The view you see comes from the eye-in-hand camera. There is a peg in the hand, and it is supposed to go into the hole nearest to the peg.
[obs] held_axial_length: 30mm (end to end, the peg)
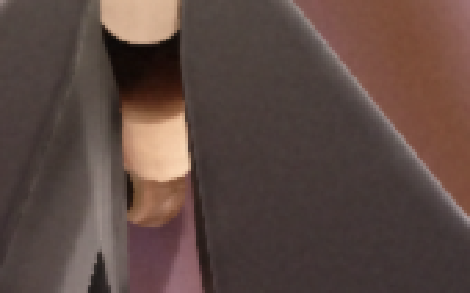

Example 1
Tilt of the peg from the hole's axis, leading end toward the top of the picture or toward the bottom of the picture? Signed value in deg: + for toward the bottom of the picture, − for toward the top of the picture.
+13

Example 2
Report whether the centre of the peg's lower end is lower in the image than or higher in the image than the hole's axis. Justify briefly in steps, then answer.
Leading end at [160, 142], hole at [149, 187]
Gap along the axis ≈ 5.2 mm
Pushed straight in, it lands at [137, 146]
Its miss has a component of 42.0 px toward the top of the picture
Scale that way ≈ 14.51 px/mm
Offset = 42.0 / 14.51 = 2.9 mm
Answer: higher

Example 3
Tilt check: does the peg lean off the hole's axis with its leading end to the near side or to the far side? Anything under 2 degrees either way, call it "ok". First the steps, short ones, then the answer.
Leading end at [160, 142]
20 mm back along its center line: [150, 56]
If it were straight, that would be at [277, 120]
The difference has a component of 105.7 px to the near side
At about 17.37 px/mm, that's 105.7 / 17.37 = 6.1 mm
Its tail end leans asin(6.1 / 20) = 18° that way, so its leading end points to the far side
Answer: far side
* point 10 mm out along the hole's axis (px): [197, 182]
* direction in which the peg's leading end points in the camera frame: [0.08, 0.35, 0.93]
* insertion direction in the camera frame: [-0.26, 0.18, 0.95]
